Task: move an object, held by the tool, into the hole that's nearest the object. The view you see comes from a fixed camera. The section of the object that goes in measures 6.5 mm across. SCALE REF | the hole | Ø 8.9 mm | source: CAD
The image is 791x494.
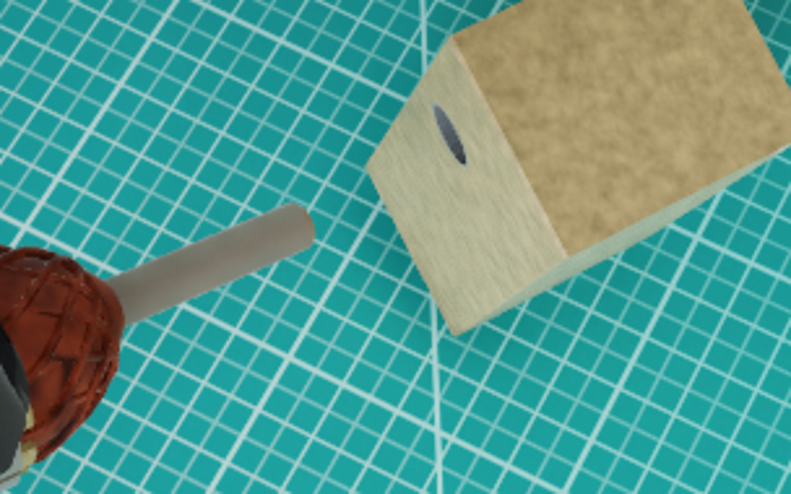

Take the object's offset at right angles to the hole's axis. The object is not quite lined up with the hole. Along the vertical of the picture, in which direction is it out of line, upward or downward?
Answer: Downward
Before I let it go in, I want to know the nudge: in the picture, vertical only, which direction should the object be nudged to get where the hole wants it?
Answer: Up
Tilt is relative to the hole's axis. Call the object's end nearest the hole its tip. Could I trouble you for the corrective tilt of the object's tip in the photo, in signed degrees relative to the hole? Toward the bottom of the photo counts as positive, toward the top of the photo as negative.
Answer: -3°
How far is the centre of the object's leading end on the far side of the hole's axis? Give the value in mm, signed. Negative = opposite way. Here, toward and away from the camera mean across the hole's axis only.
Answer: -1.8
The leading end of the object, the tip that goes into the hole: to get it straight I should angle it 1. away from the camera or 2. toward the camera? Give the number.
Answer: 2
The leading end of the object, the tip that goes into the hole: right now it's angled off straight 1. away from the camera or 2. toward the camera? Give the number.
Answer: 1
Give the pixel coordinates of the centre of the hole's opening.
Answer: (450, 135)
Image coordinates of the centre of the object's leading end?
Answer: (305, 222)
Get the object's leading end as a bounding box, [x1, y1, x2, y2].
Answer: [292, 199, 318, 245]
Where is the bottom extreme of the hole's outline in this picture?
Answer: (464, 165)
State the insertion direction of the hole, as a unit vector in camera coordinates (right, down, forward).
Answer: [0.86, -0.43, 0.26]
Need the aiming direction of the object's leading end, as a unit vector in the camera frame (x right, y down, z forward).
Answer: [0.81, -0.35, 0.48]
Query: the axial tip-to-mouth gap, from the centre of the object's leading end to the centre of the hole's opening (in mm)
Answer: 23.2
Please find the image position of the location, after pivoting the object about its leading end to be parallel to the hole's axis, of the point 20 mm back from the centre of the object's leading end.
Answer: (168, 290)
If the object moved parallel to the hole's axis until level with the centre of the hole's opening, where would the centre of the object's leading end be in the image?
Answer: (458, 146)
